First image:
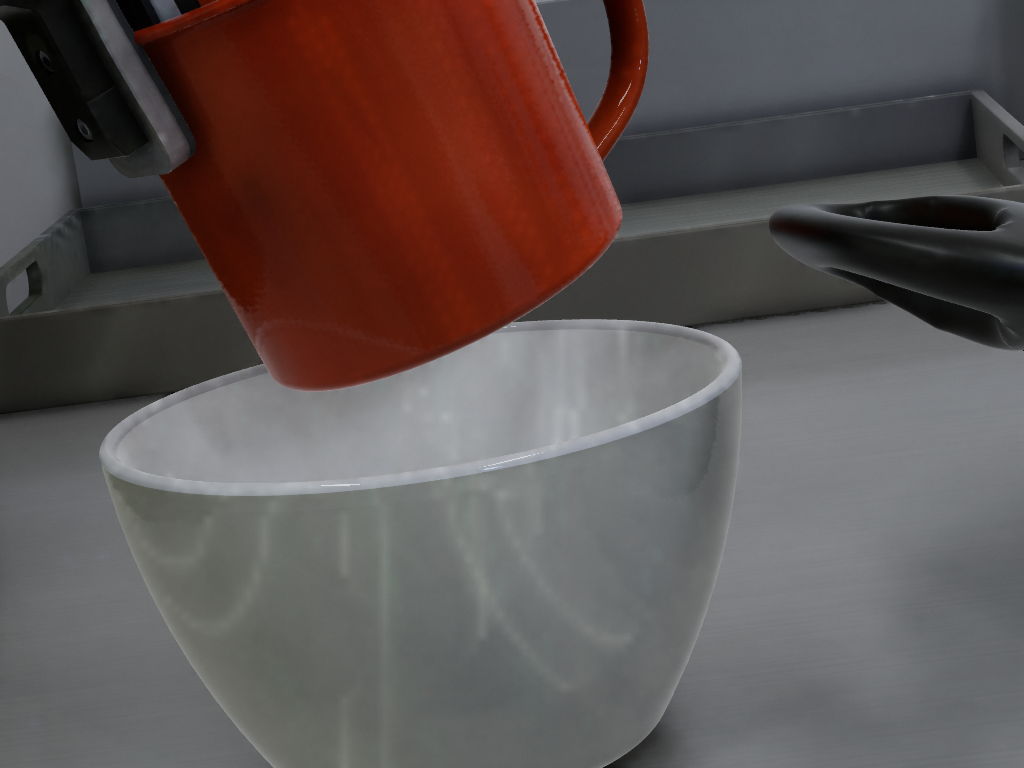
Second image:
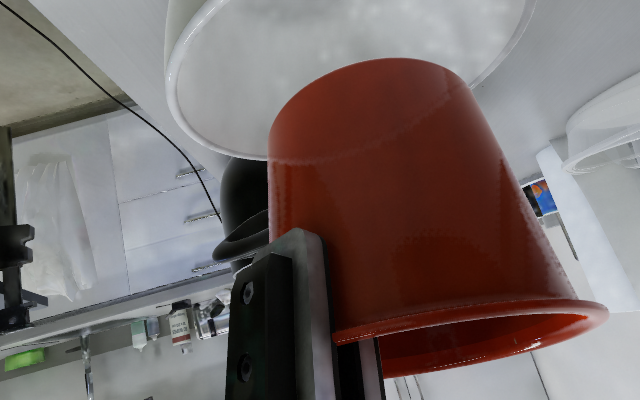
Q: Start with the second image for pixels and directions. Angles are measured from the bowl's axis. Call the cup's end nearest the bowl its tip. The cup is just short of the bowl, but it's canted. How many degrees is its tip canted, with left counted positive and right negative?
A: -3.2°

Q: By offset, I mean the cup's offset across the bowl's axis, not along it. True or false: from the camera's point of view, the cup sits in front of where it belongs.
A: False

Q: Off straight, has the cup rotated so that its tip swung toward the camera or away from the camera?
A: Away from the camera
